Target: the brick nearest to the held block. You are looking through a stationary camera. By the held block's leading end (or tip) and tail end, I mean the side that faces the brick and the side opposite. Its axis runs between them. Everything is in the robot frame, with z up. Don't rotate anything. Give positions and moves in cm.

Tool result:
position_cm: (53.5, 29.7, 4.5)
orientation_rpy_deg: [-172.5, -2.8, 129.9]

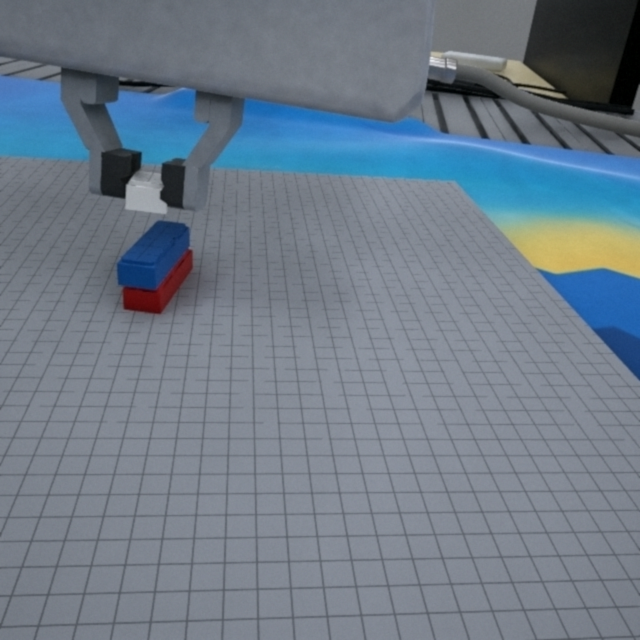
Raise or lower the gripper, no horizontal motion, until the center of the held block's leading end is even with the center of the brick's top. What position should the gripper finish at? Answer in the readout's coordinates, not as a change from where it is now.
(53.5, 29.7, 2.9)
